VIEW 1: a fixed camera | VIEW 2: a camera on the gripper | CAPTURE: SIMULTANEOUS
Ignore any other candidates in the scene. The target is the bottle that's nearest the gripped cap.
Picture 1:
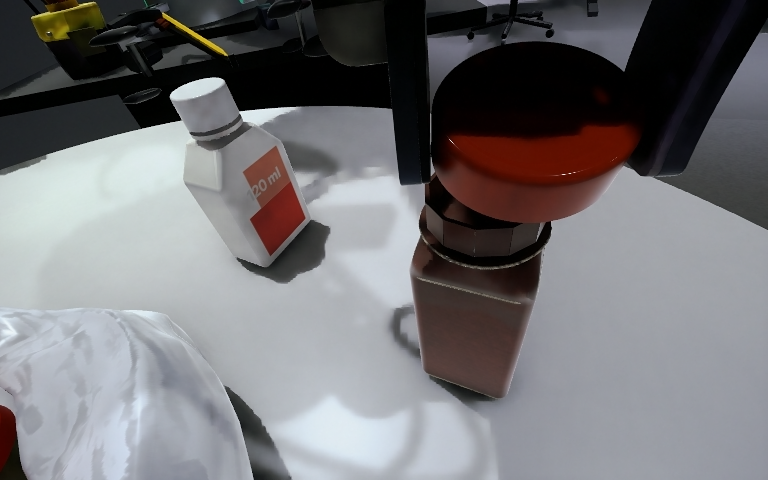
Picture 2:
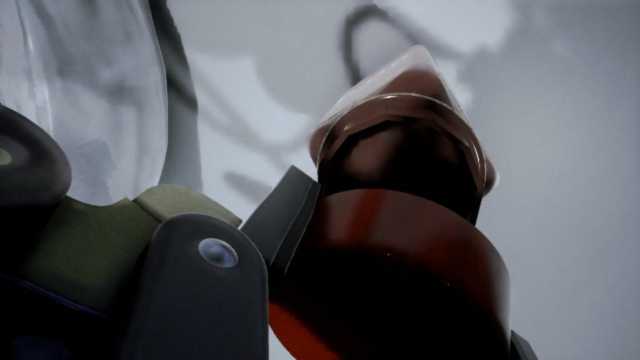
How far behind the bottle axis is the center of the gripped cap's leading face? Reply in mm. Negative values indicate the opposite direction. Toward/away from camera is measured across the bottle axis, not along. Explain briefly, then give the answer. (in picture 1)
Picture 1: leading end at (519,148), bottle at (484,187)
Picture 2: leading end at (390,279), bottle at (396,195)
Let g be the gap along the axis, d the offset away from picture 1's camera, and s the offset to the right in picture 1
s ≈ 7.8 mm
In picture 1 it looks 10.1 mm out along the axis: 0.8 g + 0.6 d - 0.03 s = 10.1
In picture 2 it looks 16.5 mm out along the axis: 0.39 g - 0.64 d + 0.67 s = 16.5
Solving: g = 17.9 mm, d = -6.7 mm
So: -6.7

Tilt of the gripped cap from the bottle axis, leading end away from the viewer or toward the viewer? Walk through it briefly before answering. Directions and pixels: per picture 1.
If it were straight, the gripped cap would be seen about 59° from end-on
It's seen about 44° from end-on
Its rear end leans 59 - 44 = 15° toward the viewer, so its leading end points away from the viewer
So: away

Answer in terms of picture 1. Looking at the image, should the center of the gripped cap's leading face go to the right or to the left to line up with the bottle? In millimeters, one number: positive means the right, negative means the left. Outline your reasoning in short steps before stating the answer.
Leading end at (519,148), bottle at (484,187)
Gap along the axis ≈ 18.0 mm
Pushed straight on, it lands at (510,203)
Its miss has a component of 27.3 px to the right
Scale that way ≈ 3.52 px/mm
Offset = 27.3 / 3.52 = 7.8 mm
So: -7.8

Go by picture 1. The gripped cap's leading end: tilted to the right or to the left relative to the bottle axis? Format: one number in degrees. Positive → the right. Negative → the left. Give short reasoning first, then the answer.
Leading end at (519,148)
10 mm back along its center line: (528,116)
If it were straight, that would be at (525,109)
The difference has a component of 3.3 px to the right
At about 4.7 px/mm, that's 3.3 / 4.7 = 0.7 mm
Its rear end leans asin(0.7 / 10) = 4° that way, so its leading end points to the left
So: -4
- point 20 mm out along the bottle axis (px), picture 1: (490,127)
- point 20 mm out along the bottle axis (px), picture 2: (392,237)
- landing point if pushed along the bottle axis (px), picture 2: (393,236)
